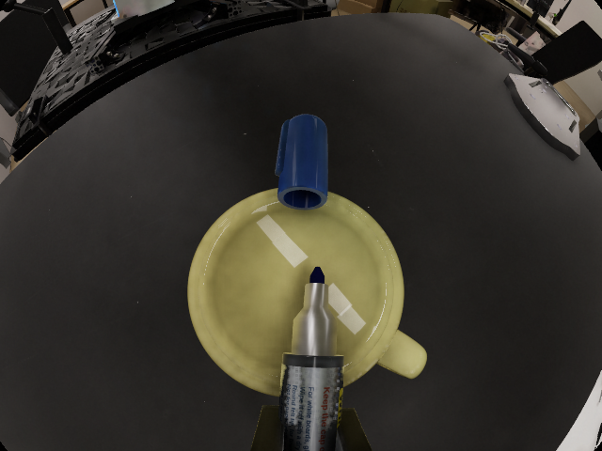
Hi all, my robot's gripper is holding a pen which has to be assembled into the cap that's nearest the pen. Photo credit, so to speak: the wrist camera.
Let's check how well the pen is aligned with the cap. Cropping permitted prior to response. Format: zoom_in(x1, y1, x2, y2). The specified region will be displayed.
zoom_in(210, 130, 430, 350)
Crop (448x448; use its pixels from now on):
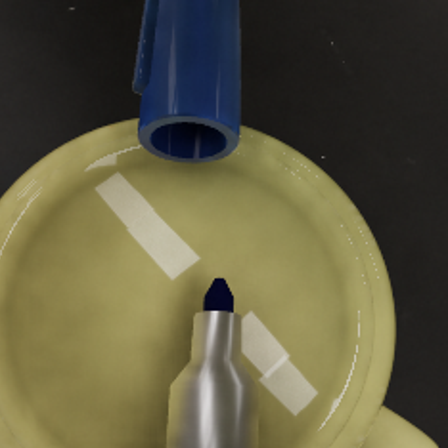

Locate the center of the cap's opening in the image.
x=188, y=141

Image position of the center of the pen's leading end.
x=219, y=277

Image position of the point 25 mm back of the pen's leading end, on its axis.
x=212, y=440

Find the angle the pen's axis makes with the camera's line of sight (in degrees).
72 degrees

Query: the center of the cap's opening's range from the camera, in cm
8.9 cm

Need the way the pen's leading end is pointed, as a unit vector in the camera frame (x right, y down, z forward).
[0.06, -0.89, 0.45]

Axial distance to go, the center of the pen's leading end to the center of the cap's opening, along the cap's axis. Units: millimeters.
23.4 mm

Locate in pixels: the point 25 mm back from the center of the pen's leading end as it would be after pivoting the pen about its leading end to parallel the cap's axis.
x=212, y=439

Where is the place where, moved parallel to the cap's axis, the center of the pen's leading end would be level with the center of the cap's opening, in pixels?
x=223, y=143
